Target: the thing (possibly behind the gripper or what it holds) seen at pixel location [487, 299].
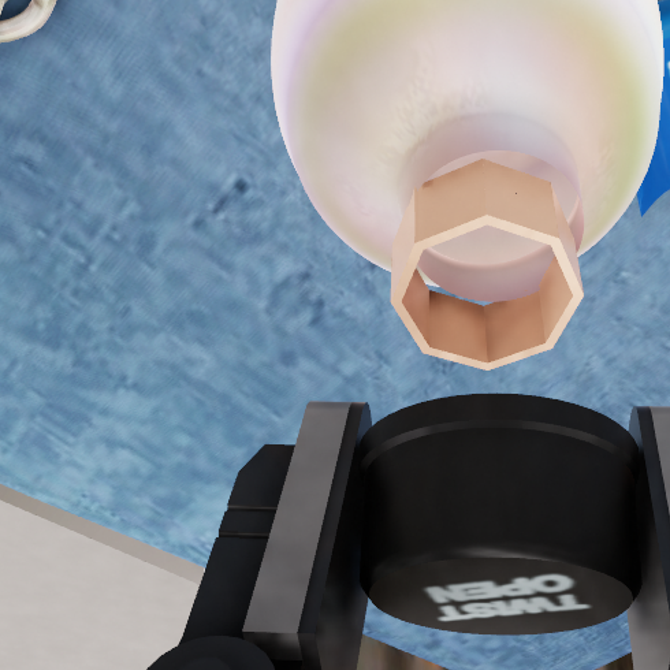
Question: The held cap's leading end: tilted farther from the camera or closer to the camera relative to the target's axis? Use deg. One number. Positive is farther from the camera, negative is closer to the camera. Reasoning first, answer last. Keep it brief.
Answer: Leading end at (498, 461)
10 mm back along its center line: (497, 541)
If it were straight, that would be at (503, 528)
The difference has a component of 15.3 px farther from the camera
At about 5.42 px/mm, that's 15.3 / 5.42 = 2.8 mm
Its back end leans asin(2.8 / 10) = 16° that way, so its leading end points closer to the camera
Answer: -16

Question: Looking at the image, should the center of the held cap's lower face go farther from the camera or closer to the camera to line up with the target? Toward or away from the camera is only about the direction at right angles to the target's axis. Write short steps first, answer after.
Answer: Leading end at (498, 461), target at (487, 299)
Gap along the axis ≈ 33.7 mm
Pushed straight on, it lands at (485, 282)
Its miss has a component of 16.8 px closer to the camera
Scale that way ≈ 5.71 px/mm
Offset = 16.8 / 5.71 = 2.9 mm
Answer: Farther

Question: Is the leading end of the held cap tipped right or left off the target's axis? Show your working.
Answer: Leading end at (498, 461)
10 mm back along its center line: (497, 541)
If it were straight, that would be at (503, 528)
The difference has a component of 6.9 px left
At about 8.91 px/mm, that's 6.9 / 8.91 = 0.8 mm
Its back end leans asin(0.8 / 10) = 5° that way, so its leading end points right
Answer: Right

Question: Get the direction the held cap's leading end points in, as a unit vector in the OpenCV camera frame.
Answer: [0.02, -0.92, 0.39]
